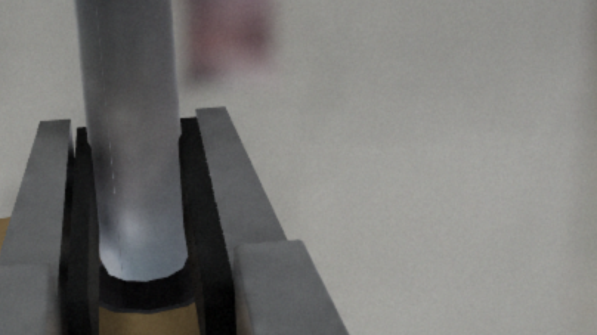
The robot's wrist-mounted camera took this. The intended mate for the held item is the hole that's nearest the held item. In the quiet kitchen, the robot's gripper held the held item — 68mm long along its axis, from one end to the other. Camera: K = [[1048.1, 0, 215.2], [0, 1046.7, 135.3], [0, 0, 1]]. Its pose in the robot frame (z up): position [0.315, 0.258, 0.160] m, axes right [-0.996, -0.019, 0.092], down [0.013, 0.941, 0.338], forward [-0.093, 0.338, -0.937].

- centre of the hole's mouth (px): [149, 278]
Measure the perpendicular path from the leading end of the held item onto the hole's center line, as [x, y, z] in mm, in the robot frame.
[-0.4, 0.0, 3.7]
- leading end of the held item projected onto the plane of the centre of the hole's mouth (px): [146, 266]
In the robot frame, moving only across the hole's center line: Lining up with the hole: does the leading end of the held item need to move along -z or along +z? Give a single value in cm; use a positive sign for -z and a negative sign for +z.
-0.37
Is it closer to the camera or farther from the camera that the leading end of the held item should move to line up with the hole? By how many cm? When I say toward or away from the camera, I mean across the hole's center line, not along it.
0.37 cm closer
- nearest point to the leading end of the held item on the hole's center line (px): [149, 277]
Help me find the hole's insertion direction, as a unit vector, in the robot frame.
[-0.07, 1.00, 0.00]
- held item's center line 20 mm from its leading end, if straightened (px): [134, 124]
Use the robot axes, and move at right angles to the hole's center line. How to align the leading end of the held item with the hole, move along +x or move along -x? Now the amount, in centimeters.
0.04 cm -x
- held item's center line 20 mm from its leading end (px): [133, 124]
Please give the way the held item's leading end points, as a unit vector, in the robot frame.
[-0.08, 1.00, 0.00]
